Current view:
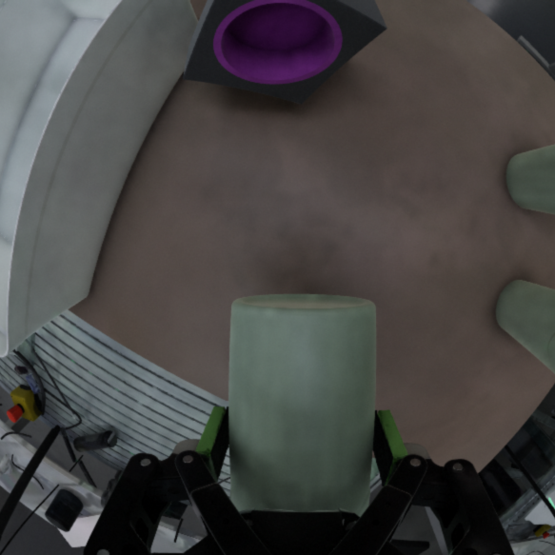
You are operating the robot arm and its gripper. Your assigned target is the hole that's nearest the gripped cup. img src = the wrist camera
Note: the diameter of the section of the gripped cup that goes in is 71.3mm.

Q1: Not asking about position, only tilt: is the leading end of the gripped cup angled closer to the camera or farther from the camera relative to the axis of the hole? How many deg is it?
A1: 7.1° closer
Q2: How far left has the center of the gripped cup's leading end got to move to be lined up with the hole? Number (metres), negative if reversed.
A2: 0.0047
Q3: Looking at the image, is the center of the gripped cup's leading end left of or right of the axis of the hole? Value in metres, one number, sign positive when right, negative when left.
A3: 0.0047
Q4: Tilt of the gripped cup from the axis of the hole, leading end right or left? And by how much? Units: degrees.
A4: 4.4° right
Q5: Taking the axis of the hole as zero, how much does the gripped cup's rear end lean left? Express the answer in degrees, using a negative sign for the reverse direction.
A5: 4.4
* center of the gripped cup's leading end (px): (303, 299)
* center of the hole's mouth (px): (278, 45)
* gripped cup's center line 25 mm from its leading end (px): (302, 350)
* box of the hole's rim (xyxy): [221, 2, 334, 80]
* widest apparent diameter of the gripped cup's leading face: 142 px
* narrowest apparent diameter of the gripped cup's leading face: 17 px
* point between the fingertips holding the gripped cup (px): (301, 414)
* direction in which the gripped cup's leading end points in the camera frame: [0.01, -0.99, -0.13]
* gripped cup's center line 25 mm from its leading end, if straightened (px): (307, 352)
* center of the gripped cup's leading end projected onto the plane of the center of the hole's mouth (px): (285, 45)
